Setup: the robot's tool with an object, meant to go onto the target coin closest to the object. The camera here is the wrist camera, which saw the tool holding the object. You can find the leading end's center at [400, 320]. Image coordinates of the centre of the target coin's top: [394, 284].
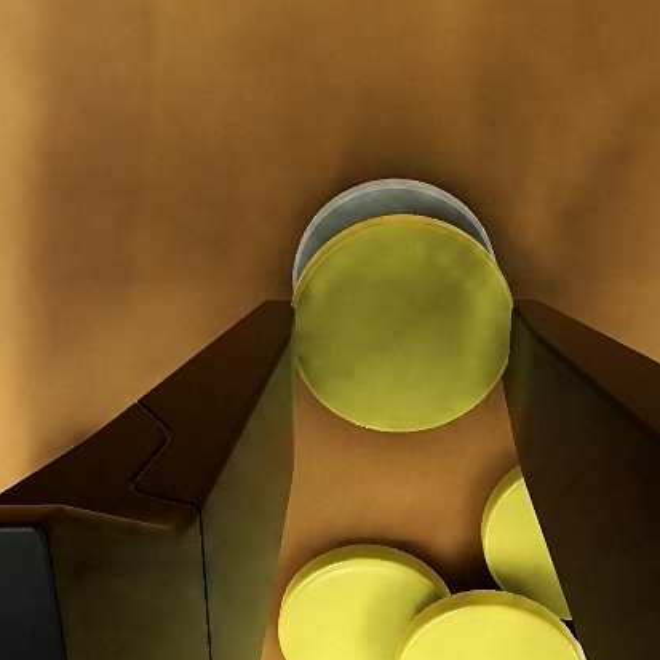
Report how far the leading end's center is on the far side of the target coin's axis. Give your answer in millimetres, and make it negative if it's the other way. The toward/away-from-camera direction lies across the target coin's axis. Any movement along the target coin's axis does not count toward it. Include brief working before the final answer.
Leading end at [400, 320], target coin at [394, 284]
Gap along the axis ≈ 8.6 mm
Pushed straight on, it lands at [399, 295]
Its miss has a component of 11.7 px away from the camera
Scale that way ≈ 6.8 px/mm
Offset = 11.7 / 6.8 = 1.7 mm
Answer: +1.7
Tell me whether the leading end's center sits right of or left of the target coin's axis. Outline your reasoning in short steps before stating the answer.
Leading end at [400, 320], target coin at [394, 284]
Gap along the axis ≈ 8.6 mm
Pushed straight on, it lands at [399, 295]
Its miss has a component of 4.8 px right
Scale that way ≈ 7.25 px/mm
Offset = 4.8 / 7.25 = 0.7 mm
Answer: right
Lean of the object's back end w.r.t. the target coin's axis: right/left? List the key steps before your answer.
Leading end at [400, 320]
10 mm back along its center line: [407, 353]
If it were straight, that would be at [401, 353]
The difference has a component of 5.7 px right
At about 8.57 px/mm, that's 5.7 / 8.57 = 0.7 mm
Its back end leans asin(0.7 / 10) = 4° that way, so its leading end points left
Answer: right
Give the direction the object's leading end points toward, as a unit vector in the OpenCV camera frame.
[-0.02, -0.26, 0.96]
